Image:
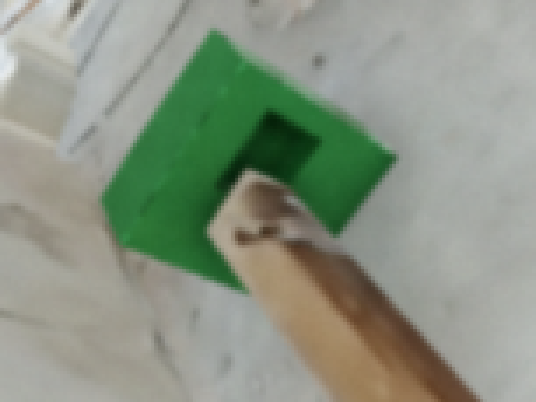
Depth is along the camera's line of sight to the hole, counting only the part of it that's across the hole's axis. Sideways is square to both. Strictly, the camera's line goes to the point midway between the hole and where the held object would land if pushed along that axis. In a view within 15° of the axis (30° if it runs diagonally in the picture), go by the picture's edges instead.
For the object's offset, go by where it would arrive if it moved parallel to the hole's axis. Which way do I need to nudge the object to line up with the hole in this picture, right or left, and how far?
Right, 15.2 mm
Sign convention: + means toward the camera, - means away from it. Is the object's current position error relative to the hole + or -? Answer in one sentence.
The error is -.
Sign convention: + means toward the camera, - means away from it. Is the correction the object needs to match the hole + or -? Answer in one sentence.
The correction is +.
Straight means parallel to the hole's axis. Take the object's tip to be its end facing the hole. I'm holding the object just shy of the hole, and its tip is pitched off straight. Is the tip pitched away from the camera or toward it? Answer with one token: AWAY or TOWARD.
TOWARD
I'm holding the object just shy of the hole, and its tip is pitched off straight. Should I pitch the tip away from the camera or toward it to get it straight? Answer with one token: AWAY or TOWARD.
AWAY
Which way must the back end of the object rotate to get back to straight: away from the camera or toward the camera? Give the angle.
Toward the camera, 3°
